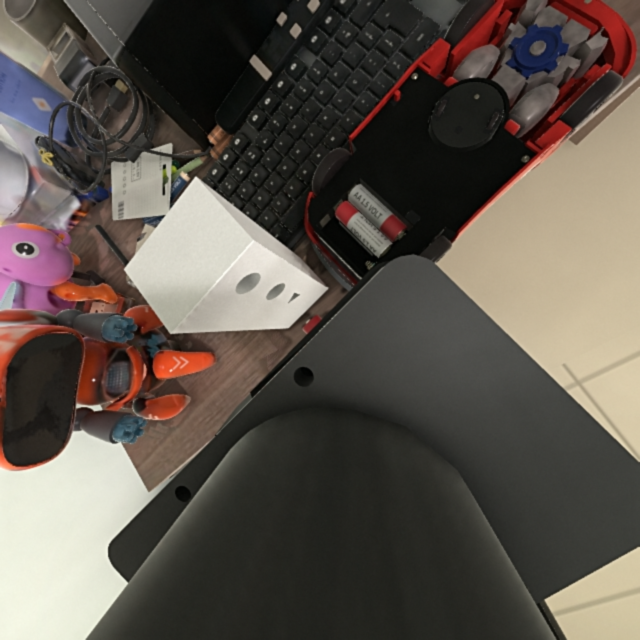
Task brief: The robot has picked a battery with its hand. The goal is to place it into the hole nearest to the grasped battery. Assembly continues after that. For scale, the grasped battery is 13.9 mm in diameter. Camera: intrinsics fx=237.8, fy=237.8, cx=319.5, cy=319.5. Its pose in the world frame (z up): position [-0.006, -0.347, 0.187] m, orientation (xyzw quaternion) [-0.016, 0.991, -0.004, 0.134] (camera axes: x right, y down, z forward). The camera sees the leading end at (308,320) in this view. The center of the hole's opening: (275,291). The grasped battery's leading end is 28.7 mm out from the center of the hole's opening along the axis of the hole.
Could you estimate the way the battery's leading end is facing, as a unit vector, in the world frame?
[0.71, -0.70, 0.12]

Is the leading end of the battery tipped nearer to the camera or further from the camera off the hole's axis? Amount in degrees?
7 deg nearer

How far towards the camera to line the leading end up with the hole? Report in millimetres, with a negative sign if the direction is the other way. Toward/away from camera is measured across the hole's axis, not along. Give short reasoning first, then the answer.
Leading end at (308,320), hole at (275,291)
Gap along the axis ≈ 28.7 mm
Pushed straight in, it lands at (281,289)
Its miss has a component of 2.0 px further from the camera
Scale that way ≈ 0.58 px/mm
Offset = 2.0 / 0.58 = 3.4 mm
Answer: 3.4

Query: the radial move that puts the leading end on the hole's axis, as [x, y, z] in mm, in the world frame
[1.9, 1.9, 4.3]

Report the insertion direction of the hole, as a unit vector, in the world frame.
[0.70, -0.71, 0.00]

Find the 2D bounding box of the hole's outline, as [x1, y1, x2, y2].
[266, 283, 285, 300]

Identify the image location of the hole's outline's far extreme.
(278,295)

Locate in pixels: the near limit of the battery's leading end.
(307,319)

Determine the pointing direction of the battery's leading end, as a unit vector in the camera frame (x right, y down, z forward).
[-0.69, -0.72, 0.07]

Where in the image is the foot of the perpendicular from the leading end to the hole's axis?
(303,323)
